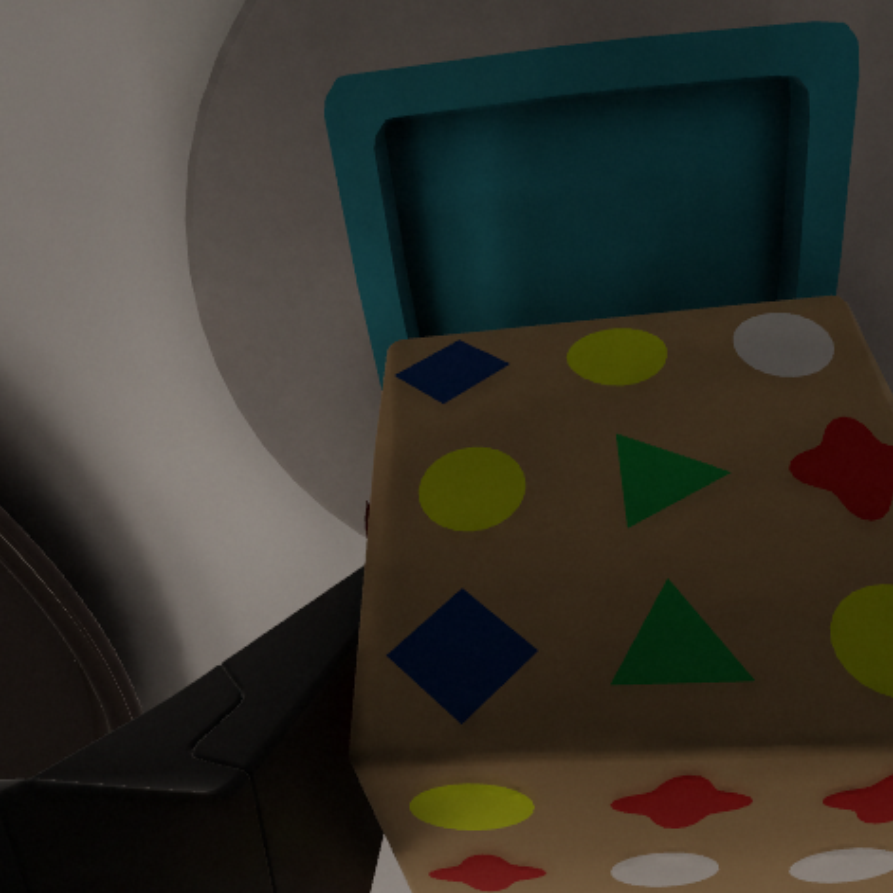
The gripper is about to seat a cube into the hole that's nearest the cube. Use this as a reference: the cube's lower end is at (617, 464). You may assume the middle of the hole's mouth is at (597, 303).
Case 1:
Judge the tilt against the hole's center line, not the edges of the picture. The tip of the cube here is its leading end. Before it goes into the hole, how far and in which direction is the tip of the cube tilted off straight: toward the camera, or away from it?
13° toward the camera
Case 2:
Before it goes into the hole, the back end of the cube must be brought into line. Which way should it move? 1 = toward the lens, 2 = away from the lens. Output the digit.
1
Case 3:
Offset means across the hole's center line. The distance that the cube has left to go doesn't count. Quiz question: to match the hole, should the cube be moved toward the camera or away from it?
Toward it
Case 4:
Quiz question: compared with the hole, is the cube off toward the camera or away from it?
Away from it
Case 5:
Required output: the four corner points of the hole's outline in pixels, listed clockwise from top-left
(360, 121), (814, 62), (786, 448), (437, 480)
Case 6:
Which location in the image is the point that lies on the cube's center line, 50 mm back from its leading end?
(658, 806)
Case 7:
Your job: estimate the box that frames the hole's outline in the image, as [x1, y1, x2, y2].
[360, 62, 814, 480]
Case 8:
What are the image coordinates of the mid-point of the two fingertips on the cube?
(618, 586)
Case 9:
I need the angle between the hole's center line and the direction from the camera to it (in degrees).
24°
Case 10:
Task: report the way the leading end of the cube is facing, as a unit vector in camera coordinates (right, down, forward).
[-0.01, -0.75, 0.66]
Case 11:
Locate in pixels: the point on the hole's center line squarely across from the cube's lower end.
(605, 354)
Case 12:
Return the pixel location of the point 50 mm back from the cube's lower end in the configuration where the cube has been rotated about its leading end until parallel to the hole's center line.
(660, 749)
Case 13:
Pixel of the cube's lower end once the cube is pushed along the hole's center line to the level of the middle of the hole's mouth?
(608, 405)
